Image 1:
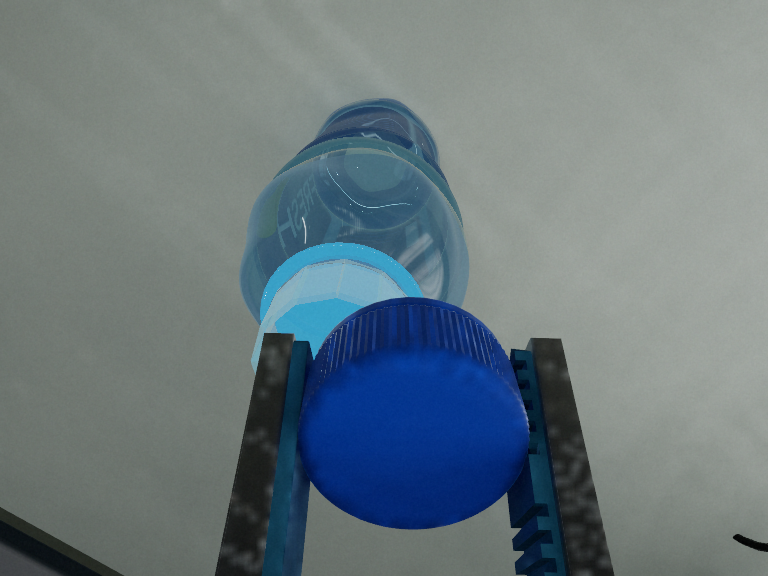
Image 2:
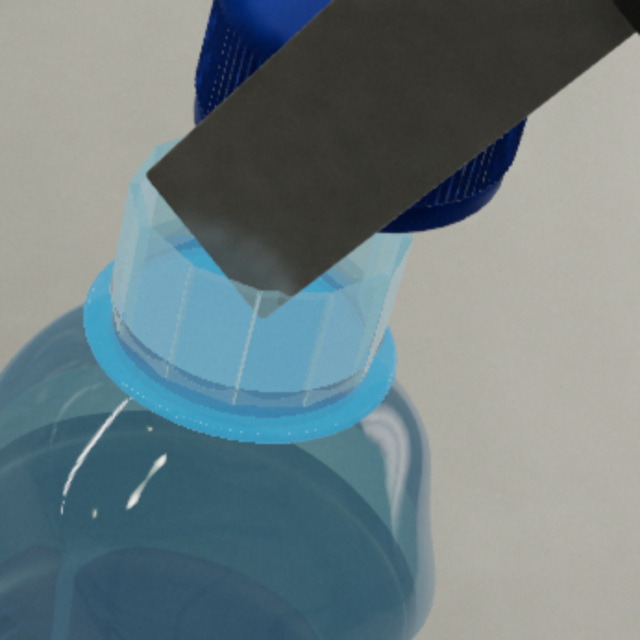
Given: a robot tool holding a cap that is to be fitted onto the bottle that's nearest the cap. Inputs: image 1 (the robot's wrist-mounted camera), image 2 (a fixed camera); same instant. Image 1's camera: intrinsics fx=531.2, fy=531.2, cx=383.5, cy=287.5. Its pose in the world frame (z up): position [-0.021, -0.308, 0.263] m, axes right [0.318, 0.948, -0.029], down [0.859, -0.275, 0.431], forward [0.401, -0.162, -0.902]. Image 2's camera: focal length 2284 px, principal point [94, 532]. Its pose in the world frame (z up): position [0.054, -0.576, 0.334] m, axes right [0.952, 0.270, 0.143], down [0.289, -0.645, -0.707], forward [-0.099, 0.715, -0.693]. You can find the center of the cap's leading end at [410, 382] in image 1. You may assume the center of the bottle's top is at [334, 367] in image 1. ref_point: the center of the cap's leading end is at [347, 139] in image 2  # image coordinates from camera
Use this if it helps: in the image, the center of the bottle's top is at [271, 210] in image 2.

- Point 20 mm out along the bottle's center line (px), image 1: [322, 430]
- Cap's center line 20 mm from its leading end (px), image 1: [412, 450]
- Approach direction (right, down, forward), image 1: [0.03, -0.43, 0.90]
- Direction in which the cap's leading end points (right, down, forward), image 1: [0.02, -0.44, 0.90]
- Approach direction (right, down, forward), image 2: [-0.14, 0.71, 0.69]
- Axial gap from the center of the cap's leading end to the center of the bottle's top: 3.3 mm
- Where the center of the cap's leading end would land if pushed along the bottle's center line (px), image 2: [342, 160]
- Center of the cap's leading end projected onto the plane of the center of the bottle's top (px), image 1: [409, 373]
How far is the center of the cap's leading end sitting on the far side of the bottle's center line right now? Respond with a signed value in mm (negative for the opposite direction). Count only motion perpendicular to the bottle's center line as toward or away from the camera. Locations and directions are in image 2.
14.4
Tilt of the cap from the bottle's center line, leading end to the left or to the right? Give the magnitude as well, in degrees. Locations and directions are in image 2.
0°
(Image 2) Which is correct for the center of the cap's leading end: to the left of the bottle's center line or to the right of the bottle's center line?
Right
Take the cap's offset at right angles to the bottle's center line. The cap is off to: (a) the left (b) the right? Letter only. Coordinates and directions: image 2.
b
